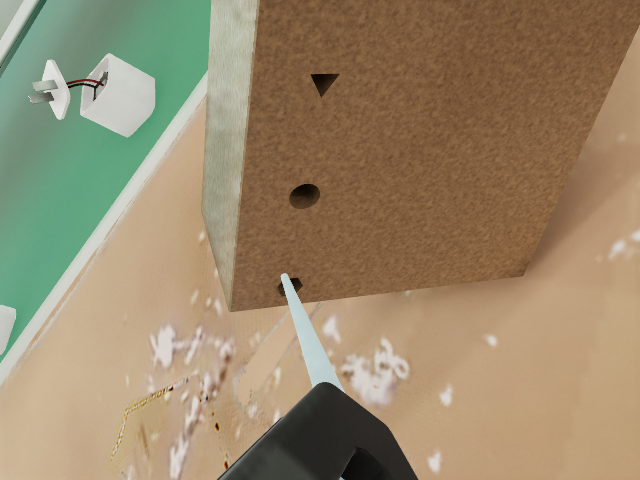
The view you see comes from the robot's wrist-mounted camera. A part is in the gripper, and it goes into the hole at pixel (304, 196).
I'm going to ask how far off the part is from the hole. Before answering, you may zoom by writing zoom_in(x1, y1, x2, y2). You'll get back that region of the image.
zoom_in(180, 100, 470, 390)
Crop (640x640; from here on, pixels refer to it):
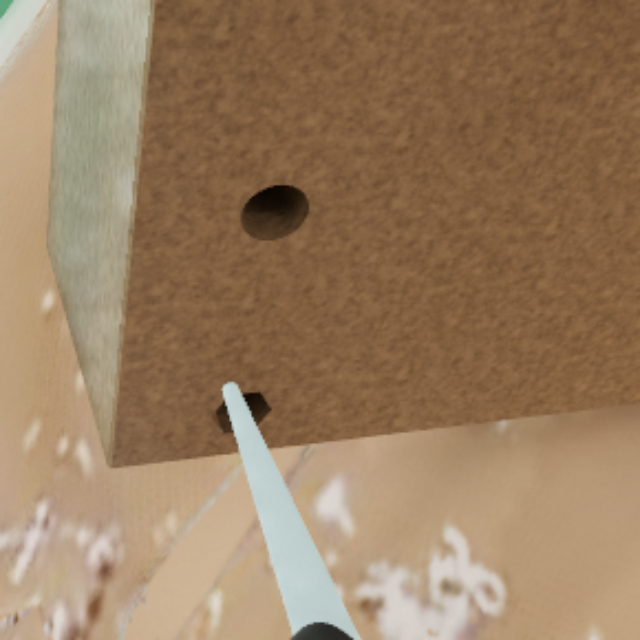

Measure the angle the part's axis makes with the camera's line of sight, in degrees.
47 degrees

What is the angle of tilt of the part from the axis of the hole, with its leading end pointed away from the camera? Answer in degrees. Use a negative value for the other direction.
1

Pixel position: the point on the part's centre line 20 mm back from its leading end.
(294, 557)

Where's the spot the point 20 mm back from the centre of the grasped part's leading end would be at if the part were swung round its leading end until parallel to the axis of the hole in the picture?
(292, 560)

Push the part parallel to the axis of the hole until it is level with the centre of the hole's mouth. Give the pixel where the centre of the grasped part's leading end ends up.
(191, 283)

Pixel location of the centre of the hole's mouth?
(275, 213)

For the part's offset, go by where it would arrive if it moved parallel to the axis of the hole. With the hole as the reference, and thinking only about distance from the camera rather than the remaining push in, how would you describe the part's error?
Further from the camera than the target

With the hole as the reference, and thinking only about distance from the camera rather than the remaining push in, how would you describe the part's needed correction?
Closer to the camera

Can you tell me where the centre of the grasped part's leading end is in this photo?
(229, 388)

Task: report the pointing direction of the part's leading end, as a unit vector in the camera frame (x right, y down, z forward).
[-0.30, -0.65, 0.70]

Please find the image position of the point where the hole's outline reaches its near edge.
(265, 188)
